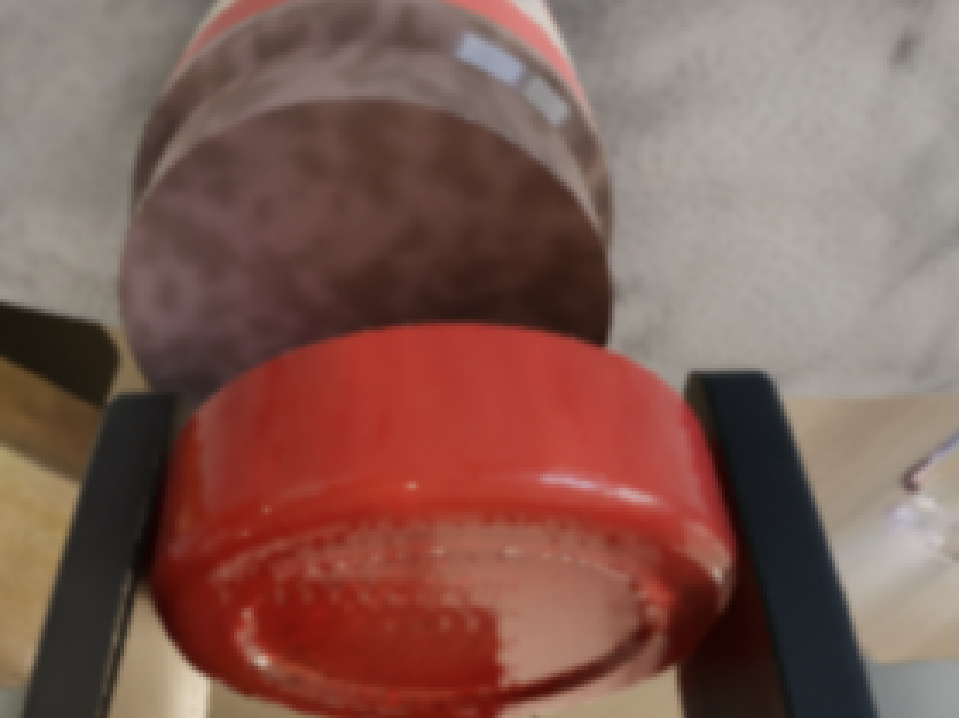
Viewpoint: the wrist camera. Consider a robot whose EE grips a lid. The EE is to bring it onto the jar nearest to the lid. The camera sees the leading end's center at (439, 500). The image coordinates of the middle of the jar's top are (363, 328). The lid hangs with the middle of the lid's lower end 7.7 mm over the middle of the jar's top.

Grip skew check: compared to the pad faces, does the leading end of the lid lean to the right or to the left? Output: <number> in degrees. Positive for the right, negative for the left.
-1
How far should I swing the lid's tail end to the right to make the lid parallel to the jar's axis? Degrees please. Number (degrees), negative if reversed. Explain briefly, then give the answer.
Leading end at (439, 500)
10 mm back along its center line: (445, 612)
If it were straight, that would be at (442, 600)
The difference has a component of 4.1 px to the right
At about 13.31 px/mm, that's 4.1 / 13.31 = 0.3 mm
Its tail end leans asin(0.3 / 10) = 2° that way, so its leading end points to the left
Final answer: -2
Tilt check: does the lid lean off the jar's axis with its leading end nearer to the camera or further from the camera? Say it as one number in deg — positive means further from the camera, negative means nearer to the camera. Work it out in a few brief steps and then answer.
If it were straight, the lid would be seen about 49° from end-on
It's seen about 59° from end-on
Its tail end leans 59 - 49 = 10° further from the camera, so its leading end points nearer to the camera
Final answer: -10
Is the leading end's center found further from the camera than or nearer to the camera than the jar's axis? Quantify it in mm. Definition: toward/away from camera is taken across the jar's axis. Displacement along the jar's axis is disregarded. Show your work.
Leading end at (439, 500), jar at (363, 328)
Gap along the axis ≈ 7.7 mm
Pushed straight on, it lands at (438, 433)
Its miss has a component of 103.6 px further from the camera
Scale that way ≈ 8.95 px/mm
Offset = 103.6 / 8.95 = 11.6 mm
Final answer: 11.6 mm further
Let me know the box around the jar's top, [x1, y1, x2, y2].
[118, 100, 614, 494]
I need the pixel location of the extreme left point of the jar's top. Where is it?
(118, 323)
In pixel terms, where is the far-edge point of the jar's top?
(366, 496)
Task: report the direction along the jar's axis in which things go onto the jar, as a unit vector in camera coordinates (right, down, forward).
[-0.02, -0.63, 0.77]
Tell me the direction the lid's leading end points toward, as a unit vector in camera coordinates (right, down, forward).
[-0.04, -0.76, 0.65]
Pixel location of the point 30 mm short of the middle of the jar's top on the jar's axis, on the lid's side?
(341, 659)
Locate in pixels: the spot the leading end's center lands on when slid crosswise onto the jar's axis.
(358, 394)
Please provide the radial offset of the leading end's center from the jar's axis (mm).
13.2
